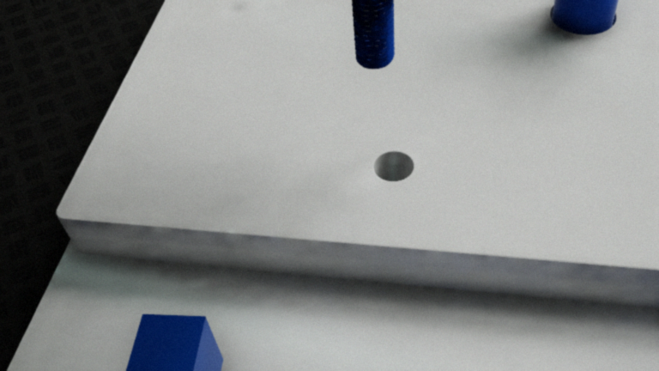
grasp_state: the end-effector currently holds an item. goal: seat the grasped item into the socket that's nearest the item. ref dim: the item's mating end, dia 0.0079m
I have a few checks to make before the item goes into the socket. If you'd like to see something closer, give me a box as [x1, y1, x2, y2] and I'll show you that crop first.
[210, 0, 470, 260]
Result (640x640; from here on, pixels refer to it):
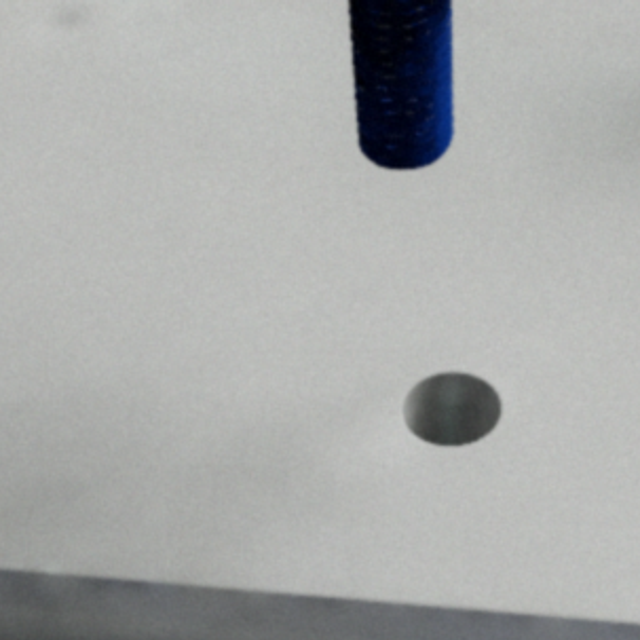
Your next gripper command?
Swing the item's top 5.3° away from the camera, pivoting on its leading end. Move the item 3.0 mm right and 6.0 mm towards the camera. Then guide it straight in.
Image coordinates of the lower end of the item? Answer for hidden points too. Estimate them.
[406, 140]
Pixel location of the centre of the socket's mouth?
[451, 408]
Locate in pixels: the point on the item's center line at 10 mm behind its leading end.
[402, 49]
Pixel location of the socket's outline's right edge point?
[500, 405]
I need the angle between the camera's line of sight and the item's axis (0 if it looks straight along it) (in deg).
45.2°
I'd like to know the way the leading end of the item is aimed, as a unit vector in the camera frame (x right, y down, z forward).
[0.08, 0.58, 0.81]
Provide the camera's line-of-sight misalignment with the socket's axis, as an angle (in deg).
42.1°
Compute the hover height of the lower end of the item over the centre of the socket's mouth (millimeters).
27.0 mm
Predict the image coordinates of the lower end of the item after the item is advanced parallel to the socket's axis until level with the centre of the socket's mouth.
[417, 362]
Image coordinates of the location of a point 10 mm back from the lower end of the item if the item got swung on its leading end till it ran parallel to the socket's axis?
[400, 41]
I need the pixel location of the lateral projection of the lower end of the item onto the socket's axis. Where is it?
[444, 185]
